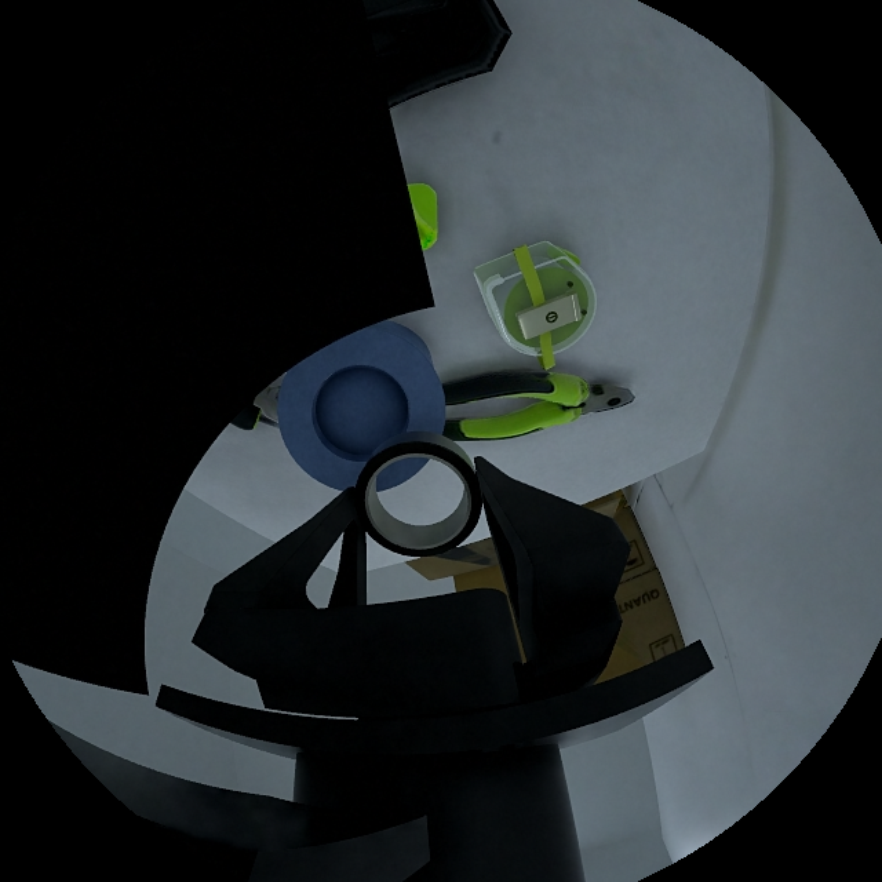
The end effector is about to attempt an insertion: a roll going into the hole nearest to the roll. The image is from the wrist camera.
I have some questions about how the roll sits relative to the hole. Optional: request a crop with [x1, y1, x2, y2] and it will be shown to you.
[170, 210, 530, 570]
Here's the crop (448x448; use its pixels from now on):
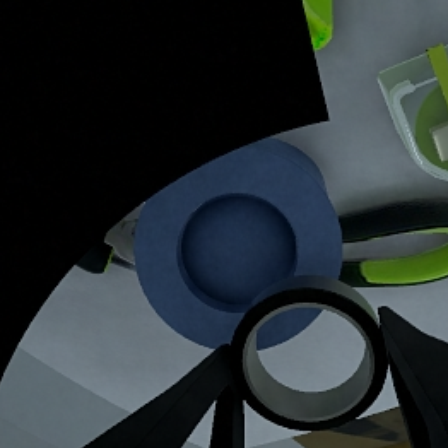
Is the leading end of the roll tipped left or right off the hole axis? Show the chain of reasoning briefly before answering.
Leading end at (310, 344)
10 mm back along its center line: (309, 355)
If it were straight, that would be at (313, 356)
The difference has a component of 4.6 px left
At about 2.98 px/mm, that's 4.6 / 2.98 = 1.5 mm
Its rear end leans asin(1.5 / 10) = 9° that way, so its leading end points right
So: Right
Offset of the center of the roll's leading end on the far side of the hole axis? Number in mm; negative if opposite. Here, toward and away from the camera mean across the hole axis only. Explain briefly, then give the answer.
Leading end at (310, 344), hole at (236, 255)
Gap along the axis ≈ 36.8 mm
Pushed straight in, it lands at (301, 309)
Its miss has a component of 57.7 px away from the camera
Scale that way ≈ 2.25 px/mm
Offset = 57.7 / 2.25 = 25.6 mm
So: 25.6
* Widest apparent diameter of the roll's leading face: 142 px
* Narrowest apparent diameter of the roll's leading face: 130 px
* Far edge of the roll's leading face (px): (312, 405)
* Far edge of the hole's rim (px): (241, 313)
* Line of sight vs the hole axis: 13°
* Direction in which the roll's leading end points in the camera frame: [-0.02, -0.26, 0.97]
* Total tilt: 9°
